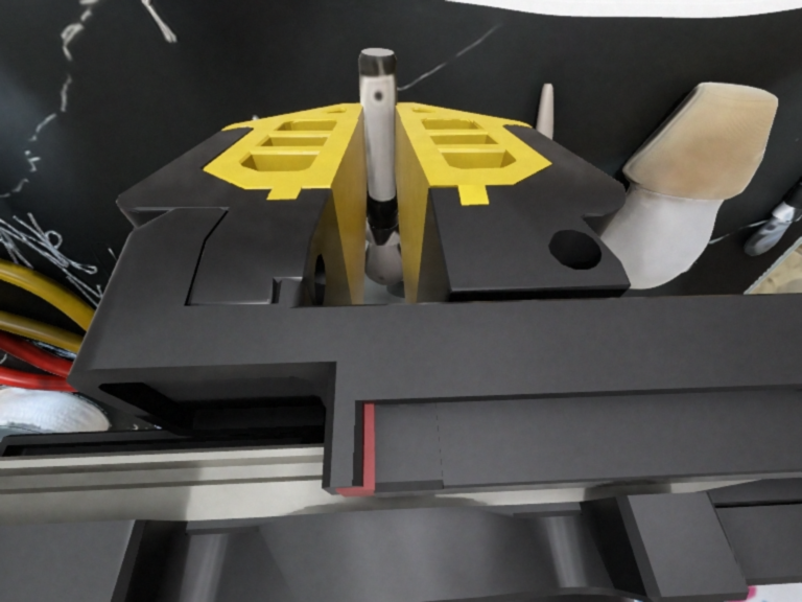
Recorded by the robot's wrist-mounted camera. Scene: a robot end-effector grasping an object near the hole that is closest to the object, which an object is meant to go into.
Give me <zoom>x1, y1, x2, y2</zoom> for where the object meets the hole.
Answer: <zoom>260, 130, 500, 370</zoom>
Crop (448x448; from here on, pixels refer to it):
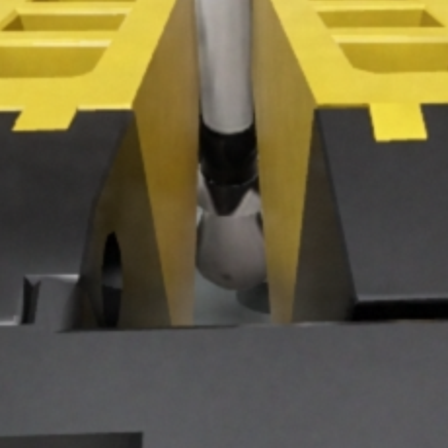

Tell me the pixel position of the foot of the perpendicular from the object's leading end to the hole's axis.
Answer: (277, 276)

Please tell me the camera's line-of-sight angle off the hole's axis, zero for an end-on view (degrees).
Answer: 37

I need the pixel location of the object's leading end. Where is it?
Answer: (234, 284)

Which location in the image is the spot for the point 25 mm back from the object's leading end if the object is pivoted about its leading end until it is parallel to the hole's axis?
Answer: (233, 202)

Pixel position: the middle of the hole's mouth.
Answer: (276, 298)

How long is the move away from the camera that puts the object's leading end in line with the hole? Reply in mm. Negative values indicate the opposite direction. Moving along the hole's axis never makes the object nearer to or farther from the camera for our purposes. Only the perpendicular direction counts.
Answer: 2.6

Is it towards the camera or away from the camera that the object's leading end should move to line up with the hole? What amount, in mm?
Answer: 2.6 mm away

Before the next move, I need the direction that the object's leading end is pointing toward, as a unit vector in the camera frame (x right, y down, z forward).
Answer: [-0.02, 0.56, 0.83]

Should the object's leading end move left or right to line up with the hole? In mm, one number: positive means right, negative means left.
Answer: 9.4

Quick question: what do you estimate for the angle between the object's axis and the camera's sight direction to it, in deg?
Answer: 37

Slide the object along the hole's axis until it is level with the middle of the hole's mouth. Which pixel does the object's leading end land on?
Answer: (234, 305)

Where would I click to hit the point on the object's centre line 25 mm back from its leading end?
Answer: (232, 204)
